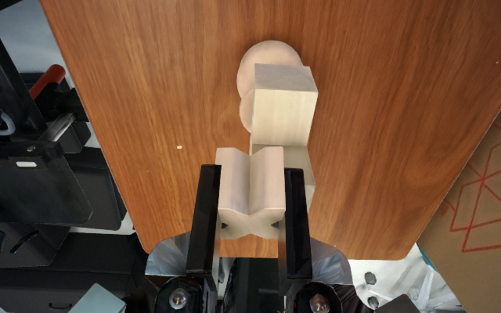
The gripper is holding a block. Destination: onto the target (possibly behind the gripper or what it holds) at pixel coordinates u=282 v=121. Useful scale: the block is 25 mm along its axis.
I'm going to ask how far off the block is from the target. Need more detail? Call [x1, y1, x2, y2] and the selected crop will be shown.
[130, 0, 400, 270]
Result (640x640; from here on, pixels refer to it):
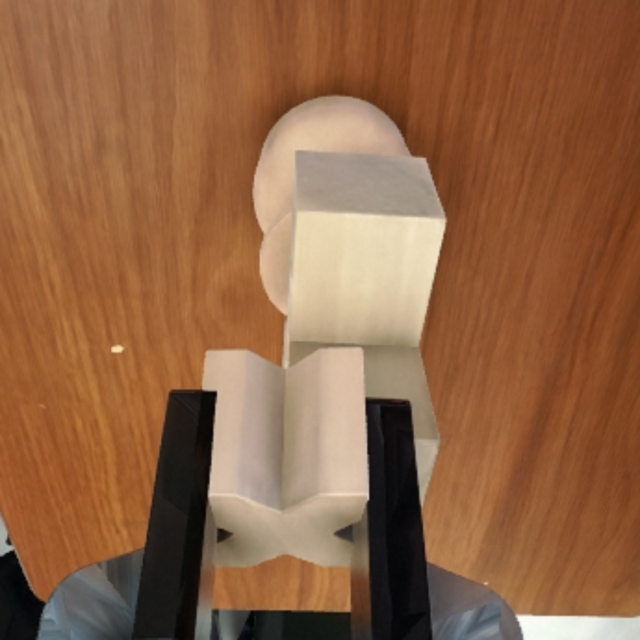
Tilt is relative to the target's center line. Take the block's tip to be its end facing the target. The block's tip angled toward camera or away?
toward
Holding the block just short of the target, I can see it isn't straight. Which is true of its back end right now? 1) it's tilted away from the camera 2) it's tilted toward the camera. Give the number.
1
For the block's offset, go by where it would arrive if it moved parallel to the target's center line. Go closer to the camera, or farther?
Farther.
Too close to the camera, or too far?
Too close.
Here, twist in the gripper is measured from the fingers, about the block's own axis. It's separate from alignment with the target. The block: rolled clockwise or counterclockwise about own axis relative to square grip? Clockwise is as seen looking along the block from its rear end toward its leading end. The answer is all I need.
counterclockwise
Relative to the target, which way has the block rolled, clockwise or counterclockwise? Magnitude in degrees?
counterclockwise, 6°
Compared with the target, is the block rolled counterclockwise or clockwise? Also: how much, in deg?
counterclockwise, 6°
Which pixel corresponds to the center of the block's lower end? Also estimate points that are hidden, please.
(287, 393)
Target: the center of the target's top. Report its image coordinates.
(361, 289)
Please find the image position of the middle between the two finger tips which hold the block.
(286, 427)
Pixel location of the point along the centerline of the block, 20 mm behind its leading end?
(284, 504)
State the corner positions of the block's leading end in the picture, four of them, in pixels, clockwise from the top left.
(204, 348), (363, 345), (359, 432), (224, 433)
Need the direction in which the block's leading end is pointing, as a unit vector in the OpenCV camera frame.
[0.03, -0.79, 0.61]
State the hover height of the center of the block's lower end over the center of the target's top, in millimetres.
37 mm
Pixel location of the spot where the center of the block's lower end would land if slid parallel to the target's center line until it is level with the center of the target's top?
(291, 269)
